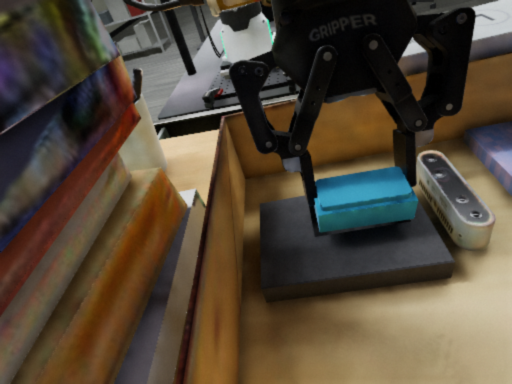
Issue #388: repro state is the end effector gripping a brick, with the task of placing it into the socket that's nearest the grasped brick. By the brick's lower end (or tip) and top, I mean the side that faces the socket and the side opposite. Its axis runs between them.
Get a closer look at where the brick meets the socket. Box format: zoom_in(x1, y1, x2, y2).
zoom_in(260, 130, 500, 370)
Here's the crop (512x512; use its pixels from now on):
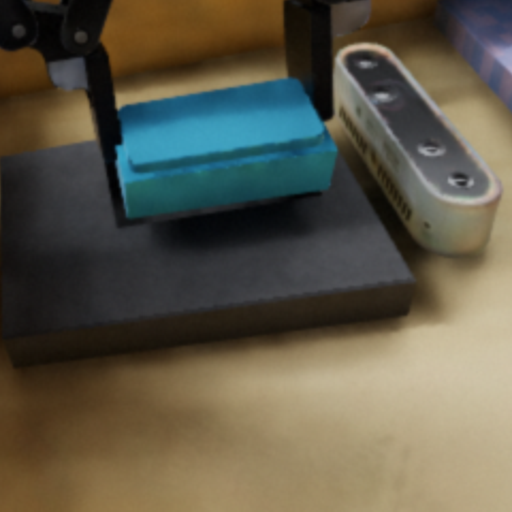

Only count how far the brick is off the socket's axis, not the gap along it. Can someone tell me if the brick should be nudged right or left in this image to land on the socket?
It should be nudged left.

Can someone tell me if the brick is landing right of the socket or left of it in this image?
It's landing right of it.

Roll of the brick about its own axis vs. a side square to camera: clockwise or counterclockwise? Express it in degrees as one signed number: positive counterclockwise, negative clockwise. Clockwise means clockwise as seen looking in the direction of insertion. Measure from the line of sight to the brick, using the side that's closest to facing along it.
16

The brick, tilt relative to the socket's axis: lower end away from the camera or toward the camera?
Away

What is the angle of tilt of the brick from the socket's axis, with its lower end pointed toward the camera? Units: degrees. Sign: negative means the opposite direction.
-6

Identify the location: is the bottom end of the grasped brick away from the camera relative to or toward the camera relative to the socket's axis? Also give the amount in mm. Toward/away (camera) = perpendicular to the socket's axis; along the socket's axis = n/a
Toward, 8 mm

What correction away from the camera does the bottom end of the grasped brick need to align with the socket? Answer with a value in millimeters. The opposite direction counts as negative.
8
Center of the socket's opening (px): (204, 174)
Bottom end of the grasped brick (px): (213, 167)
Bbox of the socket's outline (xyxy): [103, 124, 323, 228]
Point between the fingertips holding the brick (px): (210, 145)
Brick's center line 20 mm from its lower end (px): (215, 127)
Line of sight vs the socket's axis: 45 degrees
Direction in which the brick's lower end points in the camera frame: [0.20, 0.67, 0.71]
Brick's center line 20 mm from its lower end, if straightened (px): (211, 123)
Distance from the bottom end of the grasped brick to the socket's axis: 9 mm
